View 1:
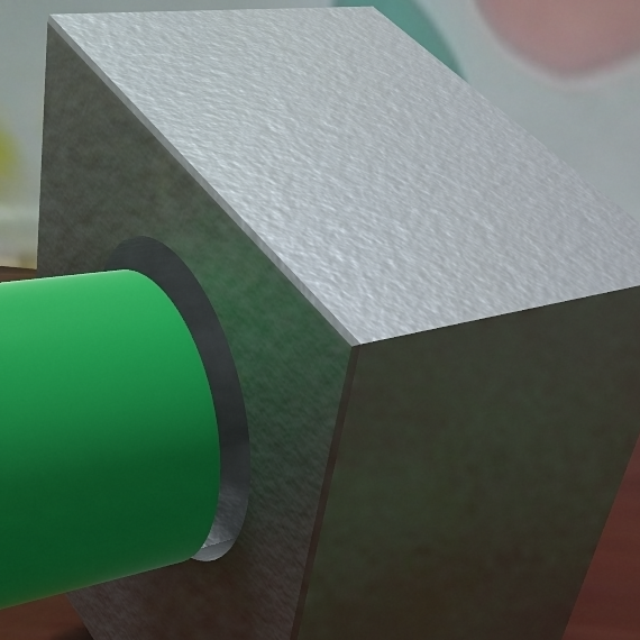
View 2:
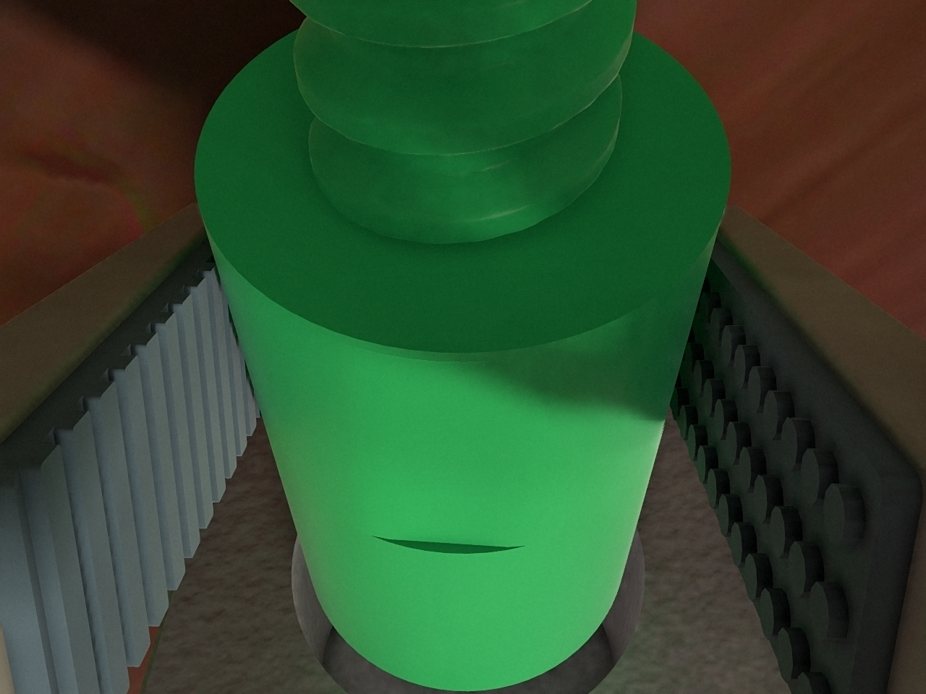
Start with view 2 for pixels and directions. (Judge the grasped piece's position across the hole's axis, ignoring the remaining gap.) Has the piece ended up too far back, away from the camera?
Yes

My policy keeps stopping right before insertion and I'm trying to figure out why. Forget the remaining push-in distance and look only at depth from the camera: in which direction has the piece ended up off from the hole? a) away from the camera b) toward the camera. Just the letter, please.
a

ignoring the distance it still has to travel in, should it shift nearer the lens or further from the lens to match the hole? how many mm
nearer the lens, 1.9 mm

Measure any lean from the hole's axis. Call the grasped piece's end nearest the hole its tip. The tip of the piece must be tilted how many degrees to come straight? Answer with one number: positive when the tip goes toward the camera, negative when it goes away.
+3°
